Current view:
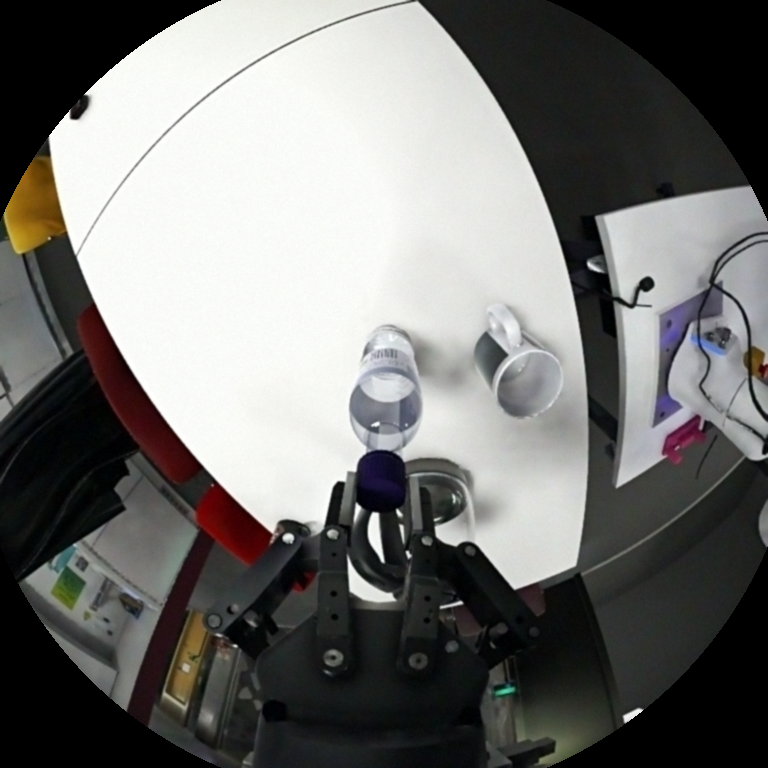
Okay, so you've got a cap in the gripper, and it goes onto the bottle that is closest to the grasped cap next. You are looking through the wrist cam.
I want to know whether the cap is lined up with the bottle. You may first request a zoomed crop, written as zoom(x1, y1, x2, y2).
zoom(300, 370, 450, 520)
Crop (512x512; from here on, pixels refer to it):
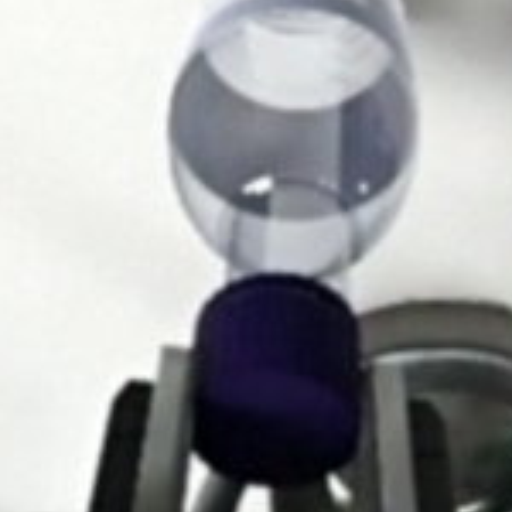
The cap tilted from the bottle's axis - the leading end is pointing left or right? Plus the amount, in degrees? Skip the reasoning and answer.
1° left
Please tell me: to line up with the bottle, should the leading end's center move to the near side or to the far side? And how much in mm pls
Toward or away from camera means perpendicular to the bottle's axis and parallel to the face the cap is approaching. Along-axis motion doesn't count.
6 mm to the far side
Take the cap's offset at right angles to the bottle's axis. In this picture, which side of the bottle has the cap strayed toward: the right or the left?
It has strayed toward the left.
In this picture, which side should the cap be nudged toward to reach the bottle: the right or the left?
It should be nudged toward the right.
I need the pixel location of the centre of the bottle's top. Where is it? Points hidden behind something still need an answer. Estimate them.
(289, 238)
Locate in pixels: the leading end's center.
(277, 332)
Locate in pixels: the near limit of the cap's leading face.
(280, 269)
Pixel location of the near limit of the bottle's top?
(292, 178)
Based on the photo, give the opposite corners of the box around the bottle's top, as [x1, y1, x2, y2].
[216, 178, 362, 292]
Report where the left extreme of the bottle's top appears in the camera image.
(215, 234)
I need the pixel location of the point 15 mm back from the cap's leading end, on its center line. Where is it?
(275, 392)
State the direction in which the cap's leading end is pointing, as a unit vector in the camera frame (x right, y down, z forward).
[0.02, -0.45, 0.89]
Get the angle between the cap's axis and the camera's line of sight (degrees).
43
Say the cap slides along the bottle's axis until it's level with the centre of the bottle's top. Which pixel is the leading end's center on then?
(283, 217)
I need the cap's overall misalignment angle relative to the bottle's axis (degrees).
1
